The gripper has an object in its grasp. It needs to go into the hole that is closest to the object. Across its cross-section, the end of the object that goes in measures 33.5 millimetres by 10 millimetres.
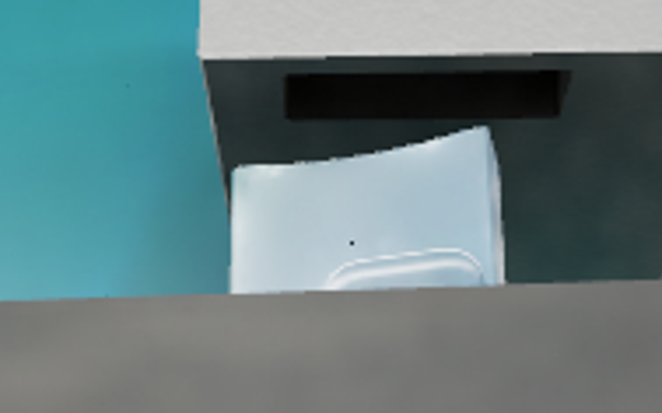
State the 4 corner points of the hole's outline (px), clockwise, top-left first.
(281, 74), (574, 69), (558, 118), (285, 120)
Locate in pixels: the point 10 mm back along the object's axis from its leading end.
(365, 232)
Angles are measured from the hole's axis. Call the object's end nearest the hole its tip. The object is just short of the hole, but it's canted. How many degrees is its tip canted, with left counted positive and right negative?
+2°
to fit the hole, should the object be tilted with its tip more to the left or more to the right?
right
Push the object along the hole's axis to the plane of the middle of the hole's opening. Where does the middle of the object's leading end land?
(365, 88)
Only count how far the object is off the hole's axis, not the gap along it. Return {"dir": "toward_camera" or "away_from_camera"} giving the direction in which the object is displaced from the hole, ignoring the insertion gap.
{"dir": "toward_camera"}
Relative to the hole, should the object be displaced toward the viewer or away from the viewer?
Away from the viewer
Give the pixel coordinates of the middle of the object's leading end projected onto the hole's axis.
(421, 173)
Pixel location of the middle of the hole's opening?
(422, 96)
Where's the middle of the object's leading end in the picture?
(363, 165)
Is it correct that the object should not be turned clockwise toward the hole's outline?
No
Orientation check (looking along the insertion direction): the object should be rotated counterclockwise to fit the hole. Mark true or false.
False
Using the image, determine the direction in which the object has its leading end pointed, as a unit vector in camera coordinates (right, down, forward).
[0.04, -0.93, 0.36]
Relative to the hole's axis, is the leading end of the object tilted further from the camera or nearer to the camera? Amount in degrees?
8° further
